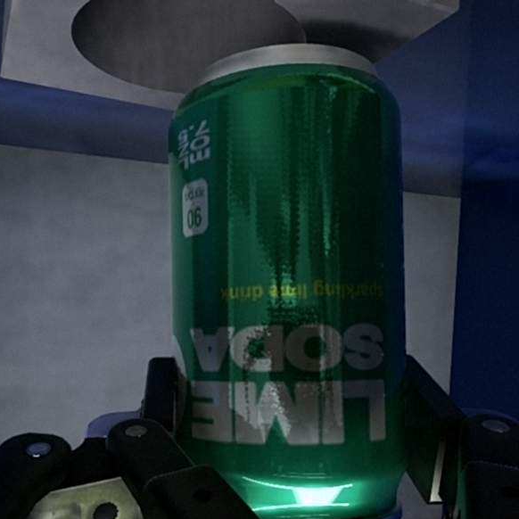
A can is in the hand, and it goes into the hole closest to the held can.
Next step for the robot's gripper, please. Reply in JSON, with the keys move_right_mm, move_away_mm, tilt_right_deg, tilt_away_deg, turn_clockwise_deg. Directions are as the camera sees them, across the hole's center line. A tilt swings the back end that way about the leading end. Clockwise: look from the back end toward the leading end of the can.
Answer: {"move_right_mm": -23.9, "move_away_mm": 0.0, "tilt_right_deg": -5, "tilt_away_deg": 0, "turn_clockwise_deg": 0}
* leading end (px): (280, 87)
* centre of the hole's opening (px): (188, 47)
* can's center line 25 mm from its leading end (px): (282, 186)
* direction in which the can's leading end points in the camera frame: [-0.02, -1.00, 0.01]
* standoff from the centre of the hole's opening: 9.6 mm
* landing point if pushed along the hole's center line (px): (282, 49)
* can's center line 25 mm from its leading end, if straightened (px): (274, 186)
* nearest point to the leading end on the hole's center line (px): (186, 84)
